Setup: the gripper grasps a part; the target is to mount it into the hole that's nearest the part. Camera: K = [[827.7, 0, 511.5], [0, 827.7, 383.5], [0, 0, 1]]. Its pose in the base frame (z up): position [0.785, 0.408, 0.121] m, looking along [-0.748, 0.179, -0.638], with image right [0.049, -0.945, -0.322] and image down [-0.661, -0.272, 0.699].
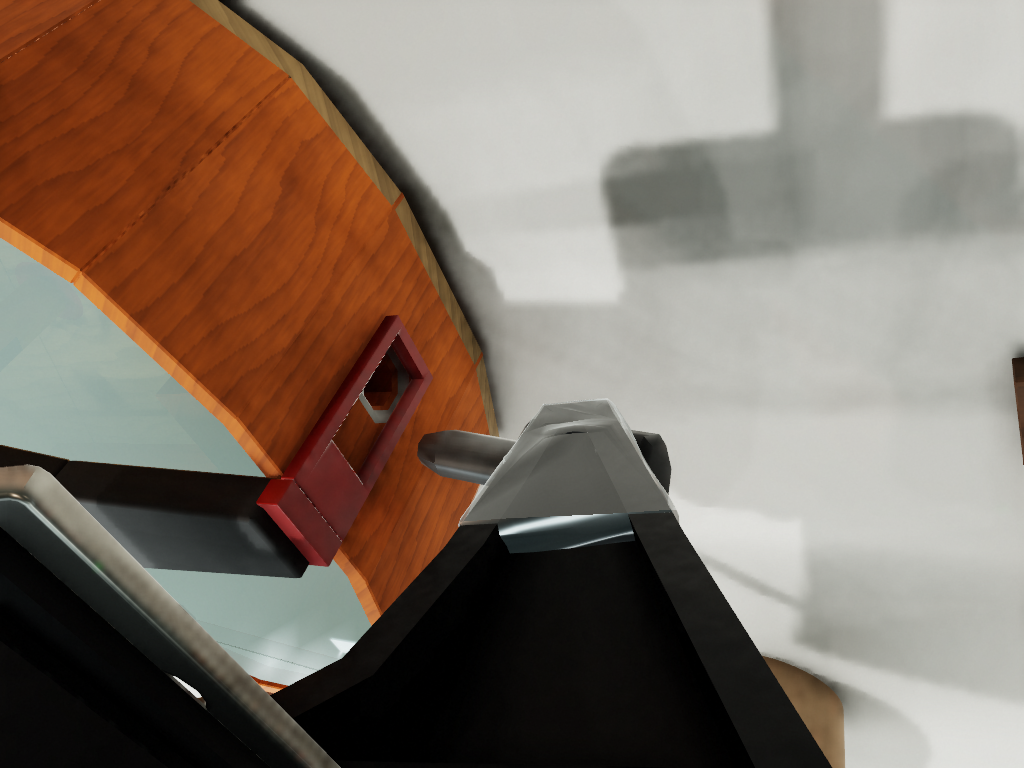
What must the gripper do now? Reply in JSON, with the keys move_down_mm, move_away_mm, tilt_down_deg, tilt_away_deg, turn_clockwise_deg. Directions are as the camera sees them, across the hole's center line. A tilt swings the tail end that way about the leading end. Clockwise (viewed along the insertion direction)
{"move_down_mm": -7.2, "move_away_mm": -6.5, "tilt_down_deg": -9, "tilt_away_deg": 1, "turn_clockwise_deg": 0}

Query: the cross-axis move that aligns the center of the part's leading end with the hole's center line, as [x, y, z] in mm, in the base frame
[8.7, 4.1, -0.8]

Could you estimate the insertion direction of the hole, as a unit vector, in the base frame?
[-0.42, 0.91, 0.00]

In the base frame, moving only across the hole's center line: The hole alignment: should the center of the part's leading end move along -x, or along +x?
+x

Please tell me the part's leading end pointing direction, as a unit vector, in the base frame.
[-0.33, 0.94, -0.11]
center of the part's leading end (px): (425, 448)
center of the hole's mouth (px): (381, 407)
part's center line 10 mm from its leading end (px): (472, 457)
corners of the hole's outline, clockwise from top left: (396, 339), (420, 380), (364, 481), (334, 440)
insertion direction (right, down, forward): [-0.88, 0.03, 0.47]
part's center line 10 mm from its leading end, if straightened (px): (473, 448)
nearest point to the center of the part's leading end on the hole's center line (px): (403, 407)
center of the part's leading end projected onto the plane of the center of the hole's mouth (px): (403, 448)
